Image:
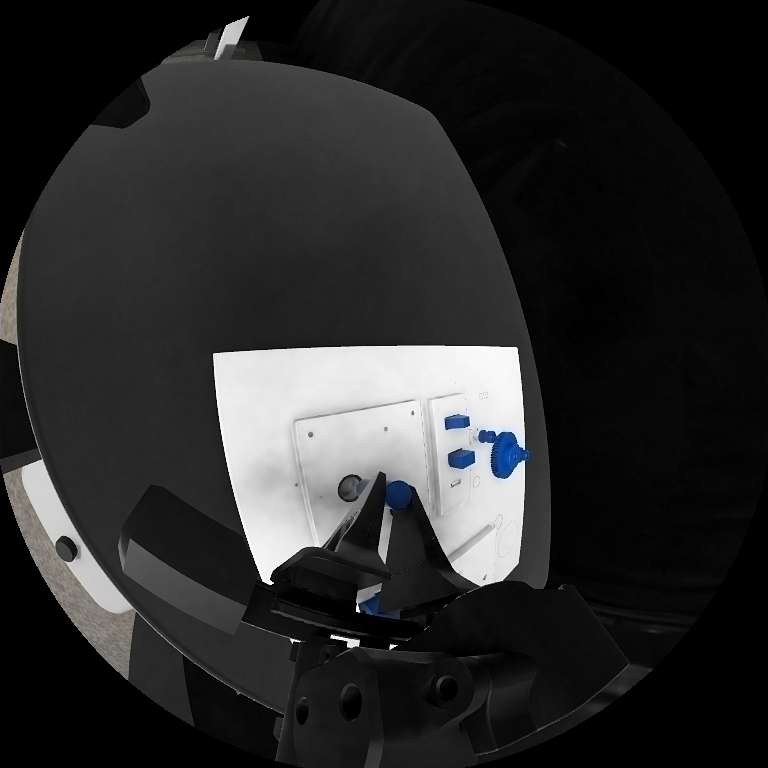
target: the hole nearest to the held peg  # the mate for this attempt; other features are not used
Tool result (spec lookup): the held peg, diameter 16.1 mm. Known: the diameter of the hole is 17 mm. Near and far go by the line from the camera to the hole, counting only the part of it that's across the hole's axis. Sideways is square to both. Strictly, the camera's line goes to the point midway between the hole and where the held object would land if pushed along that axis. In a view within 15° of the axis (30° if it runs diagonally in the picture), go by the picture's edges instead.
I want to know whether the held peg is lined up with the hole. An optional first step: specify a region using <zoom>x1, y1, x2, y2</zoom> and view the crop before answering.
<zoom>320, 410, 450, 540</zoom>
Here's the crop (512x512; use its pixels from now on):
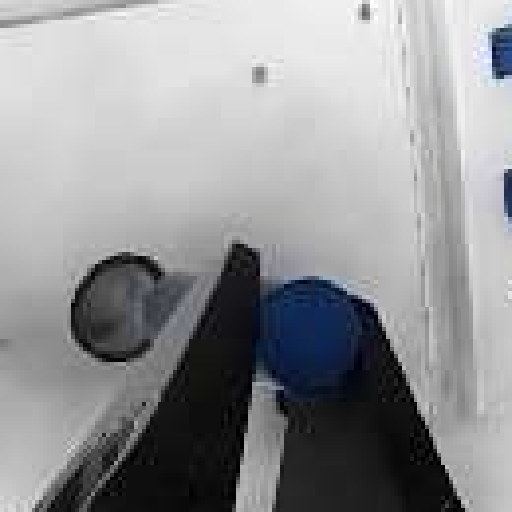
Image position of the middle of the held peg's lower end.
(185, 314)
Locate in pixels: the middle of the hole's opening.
(121, 309)
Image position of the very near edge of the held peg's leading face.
(145, 295)
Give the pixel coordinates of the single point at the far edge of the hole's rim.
(156, 325)
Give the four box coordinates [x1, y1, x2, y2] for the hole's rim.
[80, 264, 161, 352]
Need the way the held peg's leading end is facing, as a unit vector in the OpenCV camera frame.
[-0.39, 0.29, 0.87]
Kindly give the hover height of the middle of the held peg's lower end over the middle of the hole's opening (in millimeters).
14
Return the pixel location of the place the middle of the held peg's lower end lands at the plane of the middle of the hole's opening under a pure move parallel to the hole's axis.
(143, 294)
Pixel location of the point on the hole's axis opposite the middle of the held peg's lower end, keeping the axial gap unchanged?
(163, 330)
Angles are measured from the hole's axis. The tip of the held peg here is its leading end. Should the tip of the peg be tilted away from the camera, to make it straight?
No
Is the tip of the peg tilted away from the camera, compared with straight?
Yes
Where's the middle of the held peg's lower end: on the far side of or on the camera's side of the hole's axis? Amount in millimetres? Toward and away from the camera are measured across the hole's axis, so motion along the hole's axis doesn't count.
3 mm to the far side
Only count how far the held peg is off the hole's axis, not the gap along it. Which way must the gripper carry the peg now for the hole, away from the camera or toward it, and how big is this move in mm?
Toward the camera, 3 mm.
